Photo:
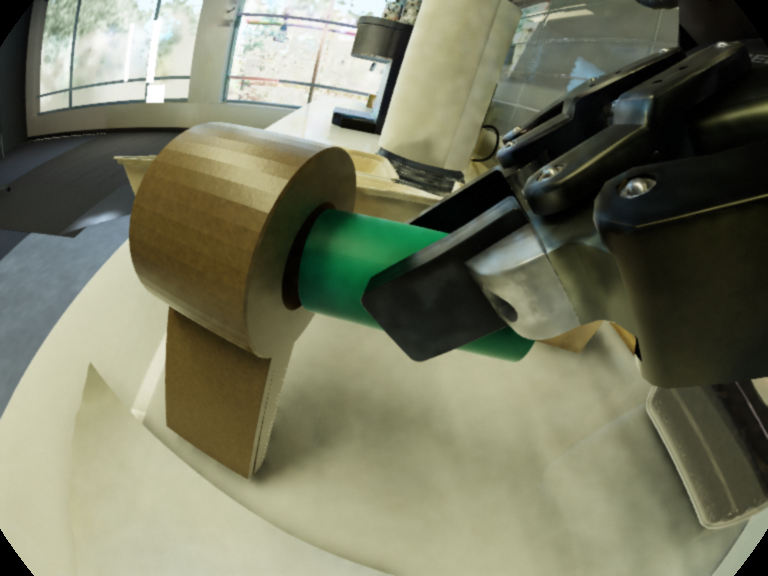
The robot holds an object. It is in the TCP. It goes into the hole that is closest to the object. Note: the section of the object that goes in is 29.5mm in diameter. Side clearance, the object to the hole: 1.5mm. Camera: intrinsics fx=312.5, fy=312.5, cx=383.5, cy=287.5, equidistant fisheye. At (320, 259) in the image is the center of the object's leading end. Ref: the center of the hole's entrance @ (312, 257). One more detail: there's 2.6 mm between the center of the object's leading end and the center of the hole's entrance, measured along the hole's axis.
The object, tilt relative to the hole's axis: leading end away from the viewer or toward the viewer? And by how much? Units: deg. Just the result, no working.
Away, 1°
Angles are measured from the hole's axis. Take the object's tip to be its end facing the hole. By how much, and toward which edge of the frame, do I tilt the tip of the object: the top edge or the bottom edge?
7° toward the top edge
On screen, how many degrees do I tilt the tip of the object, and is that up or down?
7°, up
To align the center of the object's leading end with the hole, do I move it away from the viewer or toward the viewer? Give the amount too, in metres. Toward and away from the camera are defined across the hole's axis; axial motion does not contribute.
0.000 m
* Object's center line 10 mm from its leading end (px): (353, 267)
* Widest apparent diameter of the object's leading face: 105 px
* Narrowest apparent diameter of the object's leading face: 34 px
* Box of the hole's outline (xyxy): [281, 202, 337, 310]
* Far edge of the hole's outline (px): (327, 262)
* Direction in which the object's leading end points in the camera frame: [-0.97, -0.24, 0.11]
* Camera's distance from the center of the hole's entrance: 8.9 cm
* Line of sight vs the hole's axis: 70°
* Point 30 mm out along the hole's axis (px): (411, 295)
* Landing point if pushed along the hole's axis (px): (312, 256)
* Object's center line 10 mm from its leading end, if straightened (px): (352, 272)
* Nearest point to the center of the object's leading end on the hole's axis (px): (320, 260)
